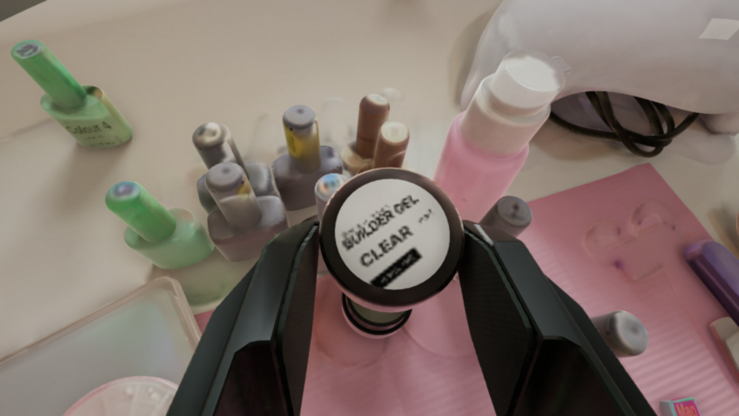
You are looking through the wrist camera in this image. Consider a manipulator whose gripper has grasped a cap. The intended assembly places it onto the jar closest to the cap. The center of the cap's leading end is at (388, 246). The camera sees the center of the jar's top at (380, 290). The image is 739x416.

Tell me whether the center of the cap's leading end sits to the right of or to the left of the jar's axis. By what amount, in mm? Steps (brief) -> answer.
Lower end at (388, 246), jar at (380, 290)
Gap along the axis ≈ 71.5 mm
Pushed straight on, it lands at (368, 300)
Its miss has a component of 11.5 px to the left
Scale that way ≈ 2.1 px/mm
Offset = 11.5 / 2.1 = 5.5 mm
Answer: Left, 5.5 mm

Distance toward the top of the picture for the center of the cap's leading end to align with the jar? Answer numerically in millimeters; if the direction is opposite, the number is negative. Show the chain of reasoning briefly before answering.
Lower end at (388, 246), jar at (380, 290)
Gap along the axis ≈ 71.5 mm
Pushed straight on, it lands at (368, 300)
Its miss has a component of 9.5 px toward the bottom of the picture
Scale that way ≈ 2.11 px/mm
Offset = 9.5 / 2.11 = 4.5 mm
Answer: 4.5

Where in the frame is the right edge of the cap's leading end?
(451, 247)

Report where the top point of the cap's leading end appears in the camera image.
(387, 188)

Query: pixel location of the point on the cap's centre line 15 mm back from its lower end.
(393, 232)

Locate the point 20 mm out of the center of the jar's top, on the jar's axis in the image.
(385, 279)

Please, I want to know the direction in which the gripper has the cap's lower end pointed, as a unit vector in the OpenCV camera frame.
[-0.03, 0.35, 0.94]

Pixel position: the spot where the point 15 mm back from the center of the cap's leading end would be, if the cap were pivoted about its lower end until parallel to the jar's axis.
(396, 225)
